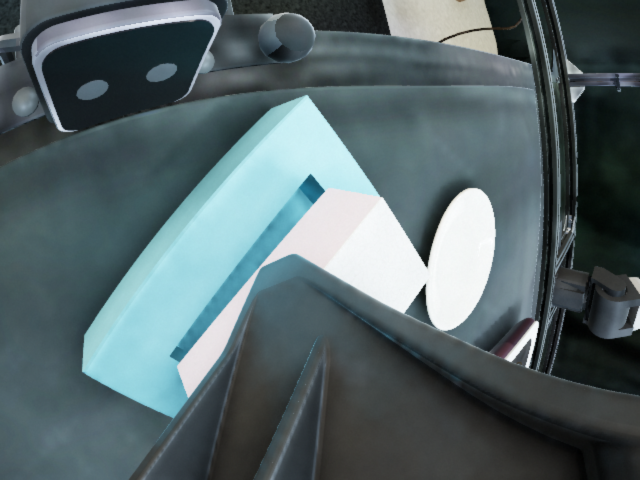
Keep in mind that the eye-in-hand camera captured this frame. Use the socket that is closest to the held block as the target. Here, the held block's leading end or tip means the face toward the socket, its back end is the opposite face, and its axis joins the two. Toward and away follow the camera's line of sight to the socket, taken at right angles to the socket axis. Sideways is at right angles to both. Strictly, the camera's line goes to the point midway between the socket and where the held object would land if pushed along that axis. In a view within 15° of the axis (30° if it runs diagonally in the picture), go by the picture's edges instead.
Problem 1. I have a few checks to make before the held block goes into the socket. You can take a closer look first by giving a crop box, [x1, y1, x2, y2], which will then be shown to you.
[40, 90, 430, 480]
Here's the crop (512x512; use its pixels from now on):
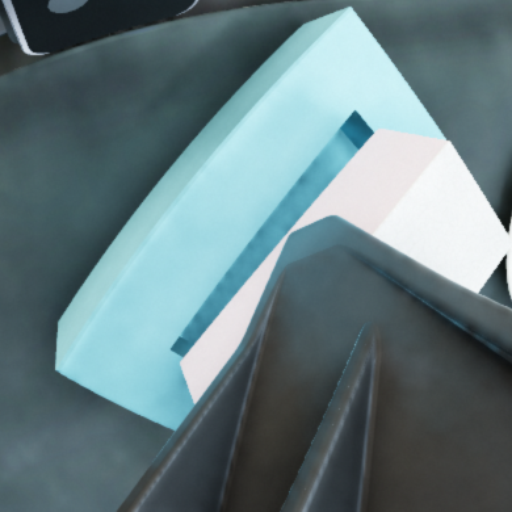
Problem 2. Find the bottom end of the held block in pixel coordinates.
(326, 285)
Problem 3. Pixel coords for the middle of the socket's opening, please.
(314, 267)
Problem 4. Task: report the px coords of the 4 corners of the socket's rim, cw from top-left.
(355, 109), (428, 199), (280, 406), (169, 349)
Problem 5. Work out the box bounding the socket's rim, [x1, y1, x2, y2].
[169, 109, 428, 406]
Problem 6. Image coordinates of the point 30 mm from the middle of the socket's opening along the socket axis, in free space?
(393, 311)
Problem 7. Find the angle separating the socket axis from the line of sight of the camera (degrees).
35 deg
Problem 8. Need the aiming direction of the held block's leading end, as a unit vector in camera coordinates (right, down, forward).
[-0.54, -0.23, 0.81]
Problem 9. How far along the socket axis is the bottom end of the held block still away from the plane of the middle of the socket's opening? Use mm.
5.2 mm
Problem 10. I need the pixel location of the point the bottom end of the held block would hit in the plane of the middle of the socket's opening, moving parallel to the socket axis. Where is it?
(315, 278)
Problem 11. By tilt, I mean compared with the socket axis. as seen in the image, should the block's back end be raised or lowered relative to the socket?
it should be raised.
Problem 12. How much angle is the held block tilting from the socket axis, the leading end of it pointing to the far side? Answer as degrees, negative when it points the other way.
0
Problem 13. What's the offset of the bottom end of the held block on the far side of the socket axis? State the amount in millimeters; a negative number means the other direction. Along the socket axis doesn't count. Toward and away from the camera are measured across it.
2.1
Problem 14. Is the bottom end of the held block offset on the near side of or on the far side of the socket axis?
Far side
